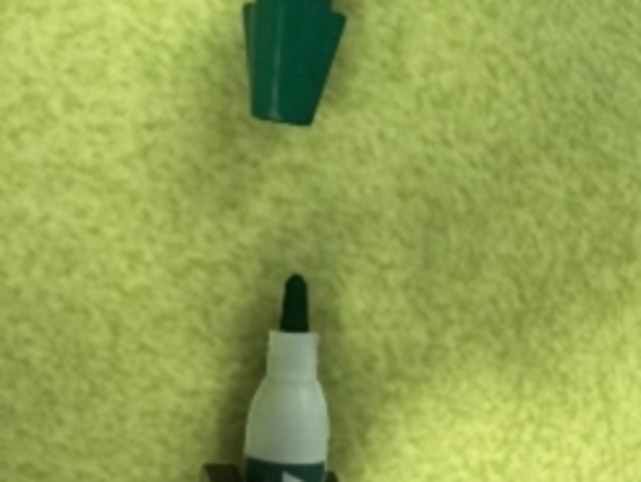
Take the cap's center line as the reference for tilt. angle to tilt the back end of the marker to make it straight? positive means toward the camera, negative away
-11.1°
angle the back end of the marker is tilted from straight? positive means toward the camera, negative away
+11.1°
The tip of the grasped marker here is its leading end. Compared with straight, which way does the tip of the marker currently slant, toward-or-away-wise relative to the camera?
Away from the camera
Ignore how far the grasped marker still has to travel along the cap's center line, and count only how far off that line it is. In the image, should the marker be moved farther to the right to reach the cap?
No
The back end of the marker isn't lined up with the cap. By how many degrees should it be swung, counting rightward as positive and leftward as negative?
-7.2°
